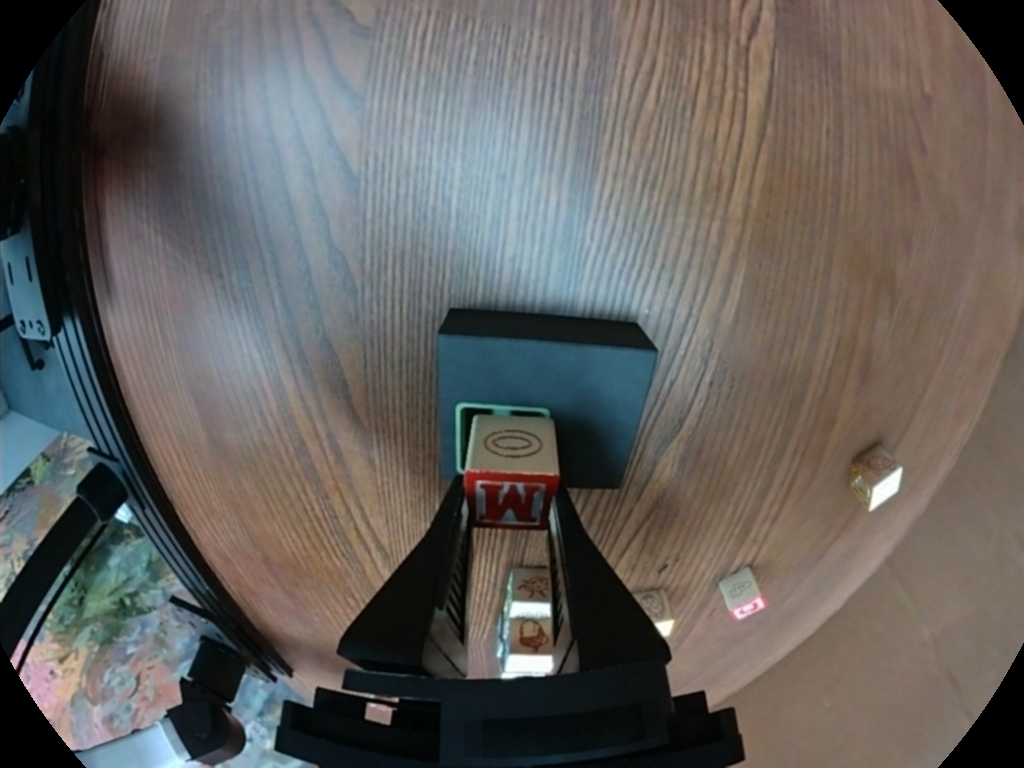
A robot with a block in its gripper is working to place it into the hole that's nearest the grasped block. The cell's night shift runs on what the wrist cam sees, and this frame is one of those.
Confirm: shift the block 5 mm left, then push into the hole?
Not yet. Tilt the block's rear end 4° closer to the camera, pivoting on its leading end. Then make that move, and push it straight in.

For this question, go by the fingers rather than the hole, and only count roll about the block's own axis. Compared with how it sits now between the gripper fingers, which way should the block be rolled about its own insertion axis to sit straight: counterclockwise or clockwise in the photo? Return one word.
counterclockwise

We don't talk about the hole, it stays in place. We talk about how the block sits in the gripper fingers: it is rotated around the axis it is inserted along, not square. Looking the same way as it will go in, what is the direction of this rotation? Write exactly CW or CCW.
CW
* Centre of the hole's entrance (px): (500, 443)
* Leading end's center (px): (512, 445)
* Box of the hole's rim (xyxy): [460, 406, 546, 475]
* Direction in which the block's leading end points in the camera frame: [0.02, -0.54, 0.84]
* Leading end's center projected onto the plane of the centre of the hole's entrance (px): (512, 443)
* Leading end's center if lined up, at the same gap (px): (500, 445)
